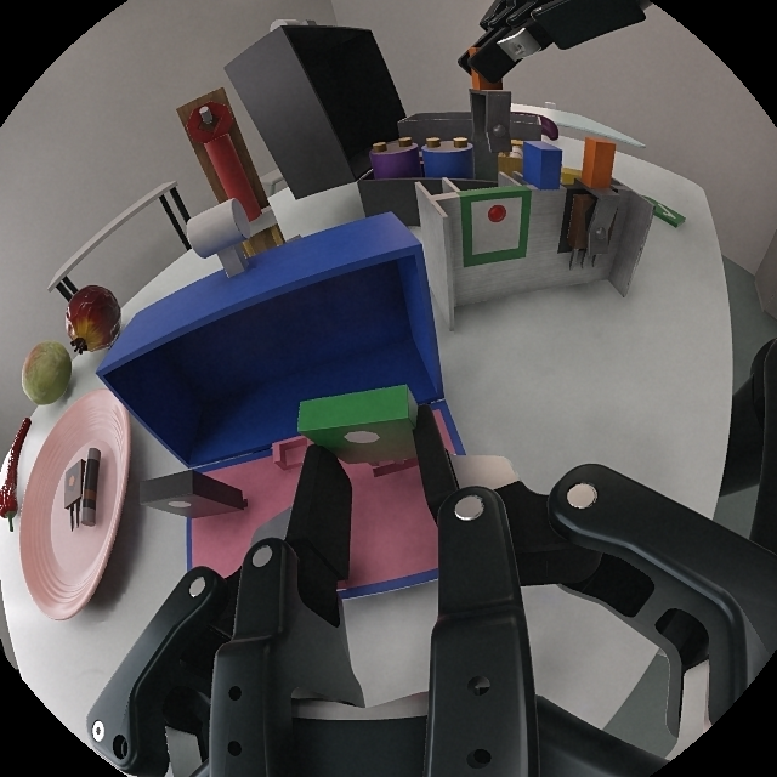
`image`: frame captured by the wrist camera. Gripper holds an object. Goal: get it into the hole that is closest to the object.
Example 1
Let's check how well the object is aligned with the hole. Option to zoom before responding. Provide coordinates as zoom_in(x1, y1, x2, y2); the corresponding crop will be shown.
zoom_in(300, 320, 470, 490)
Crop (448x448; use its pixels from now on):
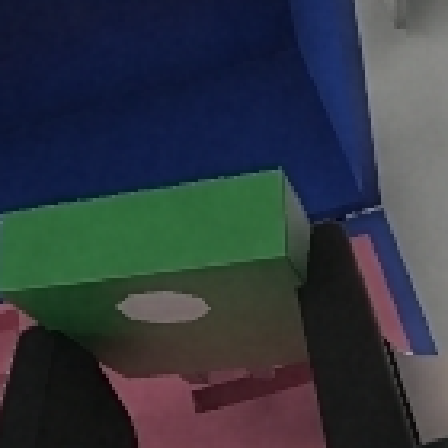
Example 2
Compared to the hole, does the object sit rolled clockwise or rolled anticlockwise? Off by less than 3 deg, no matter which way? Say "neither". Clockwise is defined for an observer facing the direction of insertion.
clockwise
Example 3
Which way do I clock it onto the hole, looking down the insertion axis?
Counterclockwise
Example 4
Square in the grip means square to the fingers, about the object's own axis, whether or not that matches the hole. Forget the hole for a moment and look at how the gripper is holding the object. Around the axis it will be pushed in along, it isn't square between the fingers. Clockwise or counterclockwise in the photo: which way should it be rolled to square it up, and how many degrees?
counterclockwise, 13 degrees
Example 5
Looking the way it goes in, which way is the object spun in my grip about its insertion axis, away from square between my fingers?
Clockwise
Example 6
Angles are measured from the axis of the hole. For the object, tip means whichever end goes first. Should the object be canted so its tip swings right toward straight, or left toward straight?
Left
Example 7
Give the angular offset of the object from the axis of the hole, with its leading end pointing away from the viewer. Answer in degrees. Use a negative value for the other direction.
4
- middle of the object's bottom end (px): x=270, y=374
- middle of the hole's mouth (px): x=270, y=381
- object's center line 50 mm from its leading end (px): x=146, y=249
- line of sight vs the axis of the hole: 22 deg
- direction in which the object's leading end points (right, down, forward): [0.28, 0.45, 0.85]
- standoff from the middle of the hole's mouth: 0.3 cm
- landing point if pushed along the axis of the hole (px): x=272, y=381
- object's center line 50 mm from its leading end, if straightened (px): x=202, y=193
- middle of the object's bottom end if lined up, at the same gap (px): x=268, y=375
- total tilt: 9 deg
